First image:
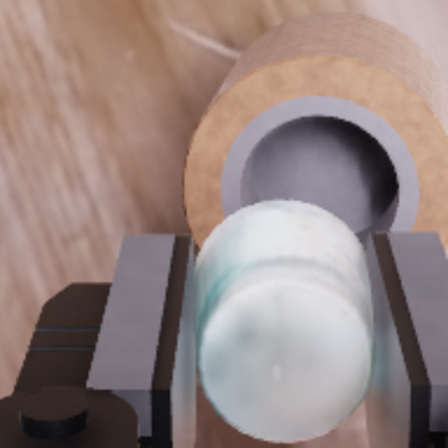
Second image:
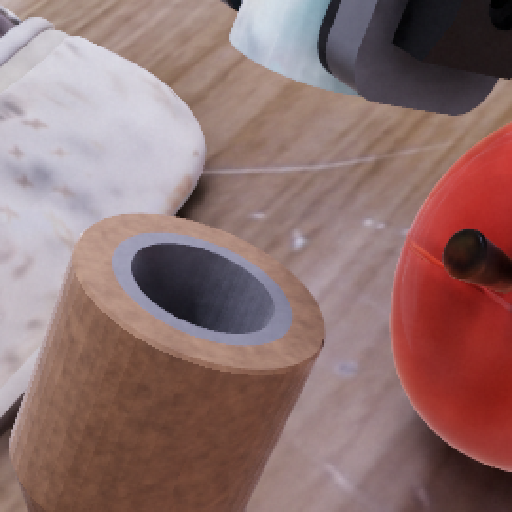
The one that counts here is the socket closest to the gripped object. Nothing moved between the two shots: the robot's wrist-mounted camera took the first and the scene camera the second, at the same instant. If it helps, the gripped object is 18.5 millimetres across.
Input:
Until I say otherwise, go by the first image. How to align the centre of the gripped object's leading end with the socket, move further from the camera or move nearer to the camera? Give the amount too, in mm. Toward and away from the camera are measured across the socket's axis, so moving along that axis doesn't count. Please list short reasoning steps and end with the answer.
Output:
The first image: leading end at (281, 285), socket at (319, 192)
The second image: leading end at (306, 62), socket at (204, 286)
Let g be the gap along the axis, d the offset away from the first image's camera, and s the offset to the right in the first image
s ≈ -1.4 mm
In the first image it looks 10.2 mm out along the axis: 0.29 g + 0.96 d + 0.01 s = 10.2
In the second image it looks 28.3 mm out along the axis: 0.87 g + 0.23 d + 0.43 s = 28.3
Solving: g = 33.0 mm, d = 0.7 mm
So: 0.7 mm nearer

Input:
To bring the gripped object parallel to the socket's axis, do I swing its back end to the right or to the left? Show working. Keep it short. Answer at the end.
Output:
Leading end at (281, 285)
10 mm back along its center line: (284, 322)
If it were straight, that would be at (272, 320)
The difference has a component of 11.9 px to the right
At about 10.35 px/mm, that's 11.9 / 10.35 = 1.1 mm
Its back end leans asin(1.1 / 10) = 6° that way, so its leading end points to the left
So: Left

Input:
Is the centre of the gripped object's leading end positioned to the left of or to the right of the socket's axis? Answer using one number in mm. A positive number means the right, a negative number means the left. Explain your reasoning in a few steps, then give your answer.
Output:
Leading end at (281, 285), socket at (319, 192)
Gap along the axis ≈ 32.9 mm
Pushed straight in, it lands at (307, 194)
Its miss has a component of 11.2 px to the left
Scale that way ≈ 8.1 px/mm
Offset = 11.2 / 8.1 = 1.4 mm
So: -1.4
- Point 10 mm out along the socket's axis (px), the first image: (313, 217)
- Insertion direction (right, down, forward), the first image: [0.08, -0.23, 0.97]
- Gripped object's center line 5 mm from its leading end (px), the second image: (320, 20)
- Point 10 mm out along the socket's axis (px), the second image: (230, 222)
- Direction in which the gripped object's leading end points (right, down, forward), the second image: [-0.32, 0.83, 0.46]
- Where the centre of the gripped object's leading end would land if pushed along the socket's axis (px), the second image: (211, 293)
